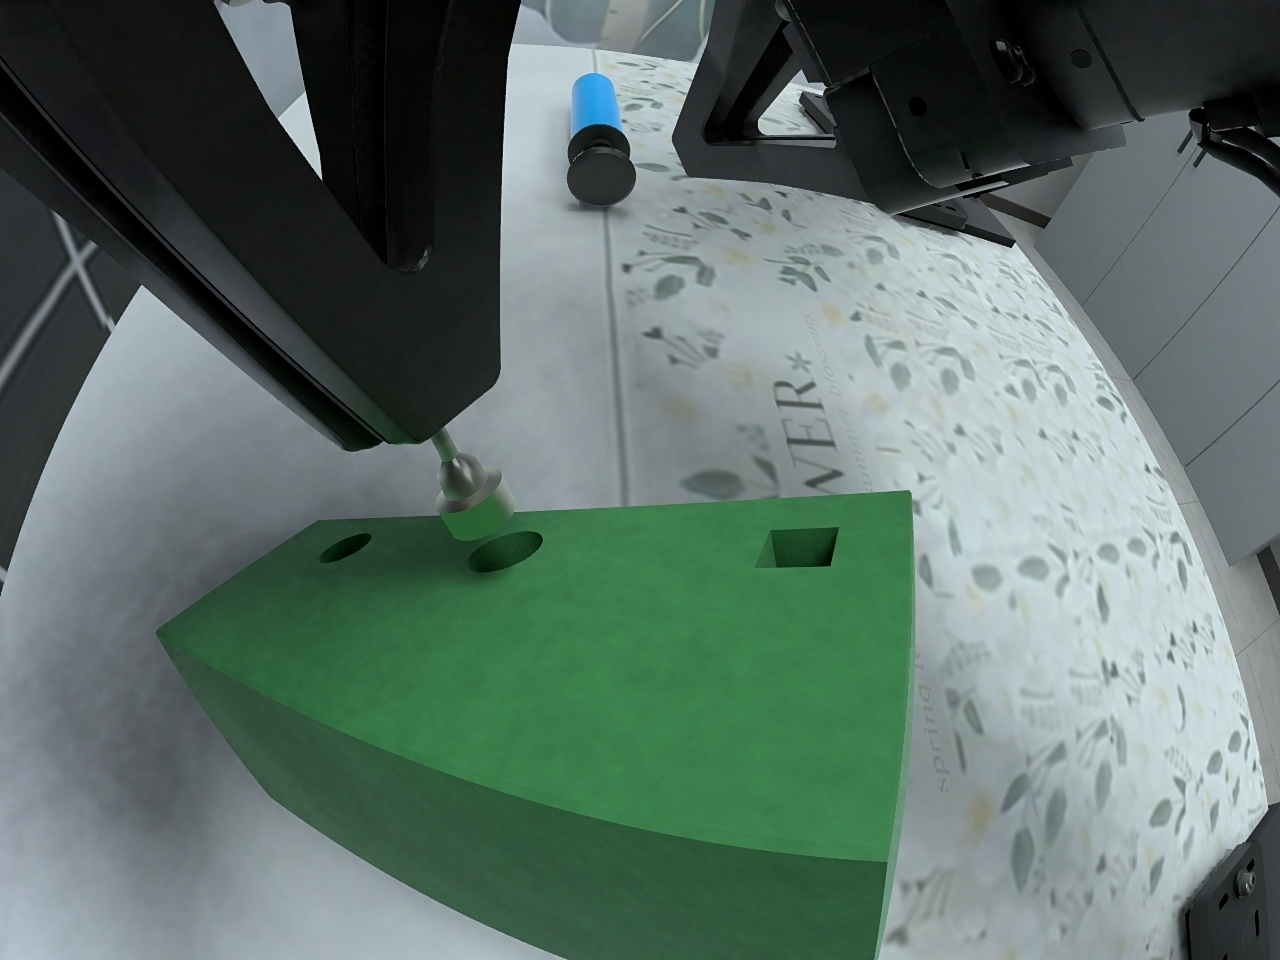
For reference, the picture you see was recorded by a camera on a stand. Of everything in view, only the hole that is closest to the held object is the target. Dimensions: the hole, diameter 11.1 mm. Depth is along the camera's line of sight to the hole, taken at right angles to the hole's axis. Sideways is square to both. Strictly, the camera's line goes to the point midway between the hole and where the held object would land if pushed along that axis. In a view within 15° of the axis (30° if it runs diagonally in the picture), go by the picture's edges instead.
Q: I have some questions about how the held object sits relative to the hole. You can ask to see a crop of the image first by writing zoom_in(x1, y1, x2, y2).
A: zoom_in(310, 310, 720, 720)
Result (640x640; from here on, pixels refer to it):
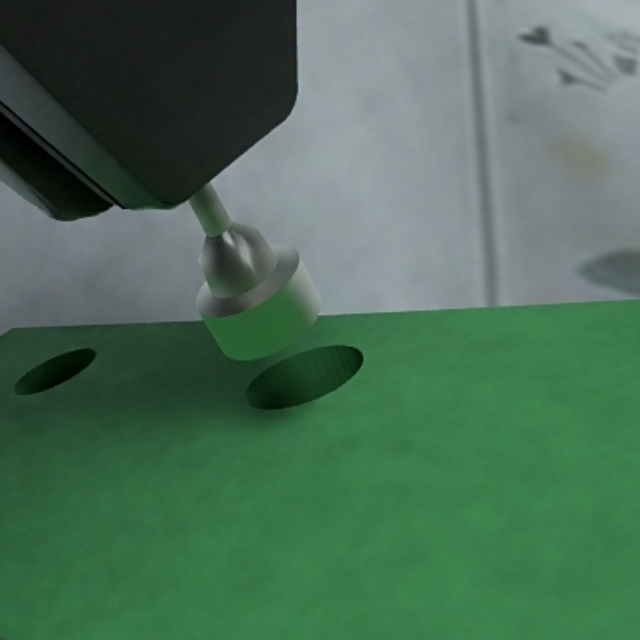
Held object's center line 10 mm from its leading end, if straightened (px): (224, 196)
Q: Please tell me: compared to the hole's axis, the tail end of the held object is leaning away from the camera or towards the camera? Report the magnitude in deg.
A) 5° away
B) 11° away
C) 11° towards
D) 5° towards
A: C
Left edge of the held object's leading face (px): (221, 347)
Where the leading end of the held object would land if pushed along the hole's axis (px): (310, 423)
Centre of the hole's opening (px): (303, 376)
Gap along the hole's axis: 9 mm
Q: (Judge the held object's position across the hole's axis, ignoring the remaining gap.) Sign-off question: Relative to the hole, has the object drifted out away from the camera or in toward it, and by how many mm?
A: In toward the camera, 10 mm
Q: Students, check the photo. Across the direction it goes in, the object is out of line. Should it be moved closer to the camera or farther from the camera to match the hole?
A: Farther
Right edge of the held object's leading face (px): (320, 296)
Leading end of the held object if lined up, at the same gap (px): (268, 283)
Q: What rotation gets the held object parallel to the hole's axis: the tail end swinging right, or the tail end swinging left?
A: Right
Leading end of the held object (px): (270, 322)
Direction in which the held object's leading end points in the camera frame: [0.29, 0.79, 0.54]
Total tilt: 13°
